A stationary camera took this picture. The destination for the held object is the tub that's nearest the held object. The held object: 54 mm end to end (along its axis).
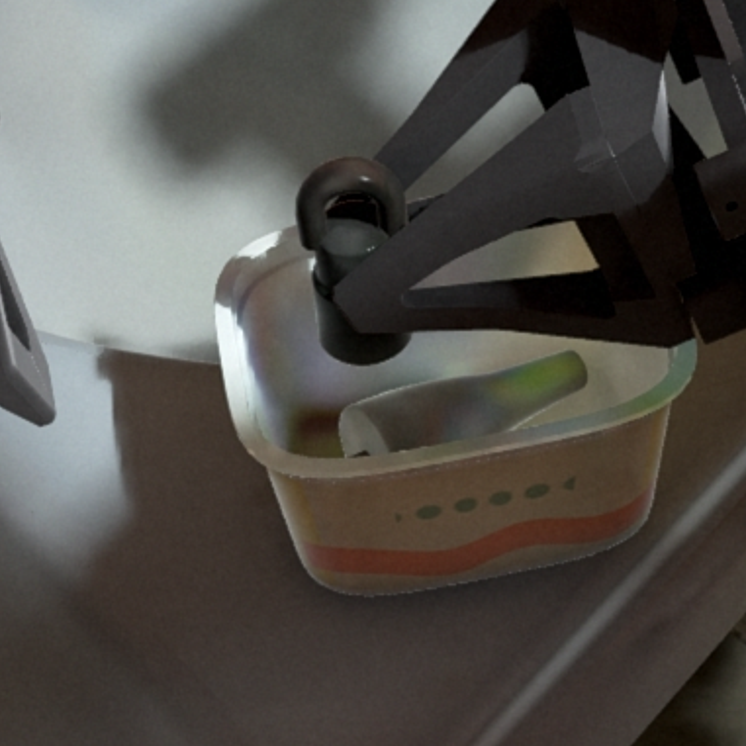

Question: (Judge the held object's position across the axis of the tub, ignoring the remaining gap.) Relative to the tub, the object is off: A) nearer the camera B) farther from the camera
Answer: A
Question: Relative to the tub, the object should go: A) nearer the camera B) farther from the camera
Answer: B
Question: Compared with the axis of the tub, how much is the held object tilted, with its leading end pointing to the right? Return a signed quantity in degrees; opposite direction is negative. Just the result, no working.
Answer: -1
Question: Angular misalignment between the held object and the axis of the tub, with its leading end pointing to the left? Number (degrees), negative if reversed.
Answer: 1
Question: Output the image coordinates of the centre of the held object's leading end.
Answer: x=366, y=333
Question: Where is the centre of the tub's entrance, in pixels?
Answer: x=448, y=316
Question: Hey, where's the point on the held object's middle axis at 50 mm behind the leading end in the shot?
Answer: x=346, y=175
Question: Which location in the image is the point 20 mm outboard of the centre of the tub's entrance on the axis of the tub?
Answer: x=442, y=257
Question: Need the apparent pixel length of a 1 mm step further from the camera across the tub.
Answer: 2.8
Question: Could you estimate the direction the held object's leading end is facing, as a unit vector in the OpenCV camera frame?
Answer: [0.07, 0.58, 0.81]
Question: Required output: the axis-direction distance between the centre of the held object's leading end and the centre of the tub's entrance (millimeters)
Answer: 2.3 mm
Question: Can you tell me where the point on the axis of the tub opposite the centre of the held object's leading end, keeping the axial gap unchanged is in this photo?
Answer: x=447, y=310
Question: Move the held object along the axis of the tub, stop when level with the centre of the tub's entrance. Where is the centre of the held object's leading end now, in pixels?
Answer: x=367, y=340
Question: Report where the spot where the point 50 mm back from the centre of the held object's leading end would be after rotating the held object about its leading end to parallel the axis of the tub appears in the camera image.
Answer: x=343, y=175
